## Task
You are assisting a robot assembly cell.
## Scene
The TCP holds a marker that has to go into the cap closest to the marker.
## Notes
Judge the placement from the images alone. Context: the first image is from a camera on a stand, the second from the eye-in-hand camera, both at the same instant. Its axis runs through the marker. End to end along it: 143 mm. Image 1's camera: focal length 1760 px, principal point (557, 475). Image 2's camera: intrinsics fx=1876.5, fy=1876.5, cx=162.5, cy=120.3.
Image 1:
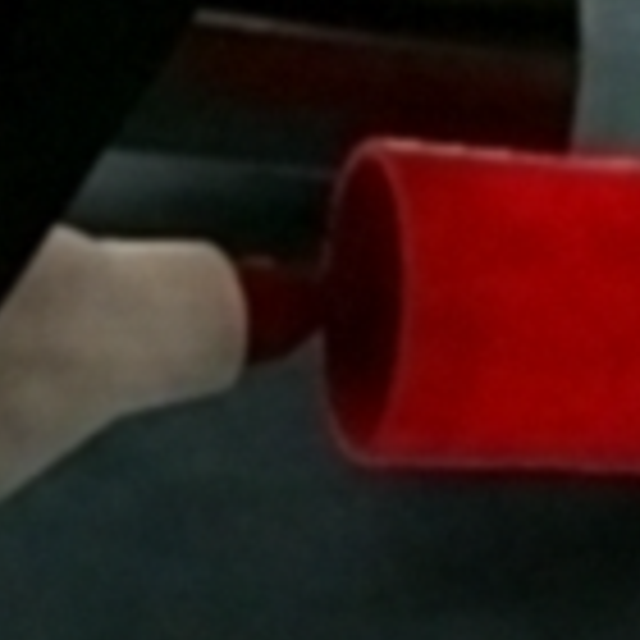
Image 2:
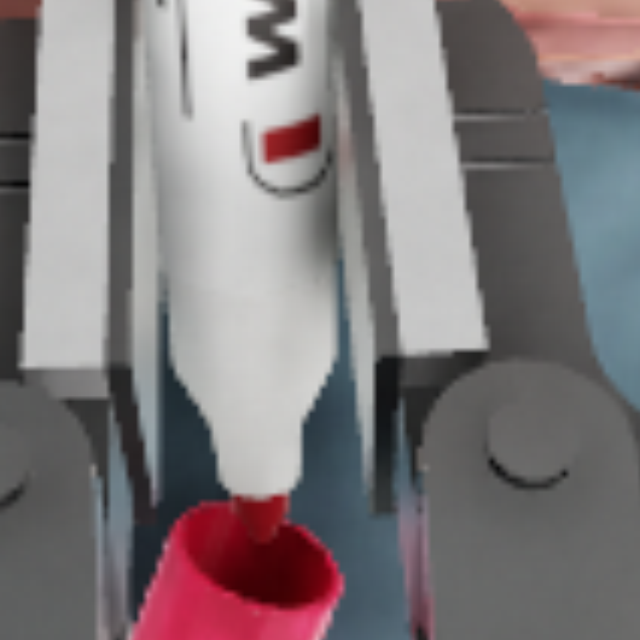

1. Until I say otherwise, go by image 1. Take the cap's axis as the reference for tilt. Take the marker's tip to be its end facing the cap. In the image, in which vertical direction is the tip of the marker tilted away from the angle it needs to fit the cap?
Up
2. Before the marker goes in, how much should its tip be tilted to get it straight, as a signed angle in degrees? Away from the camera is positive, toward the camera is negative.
-19.1°
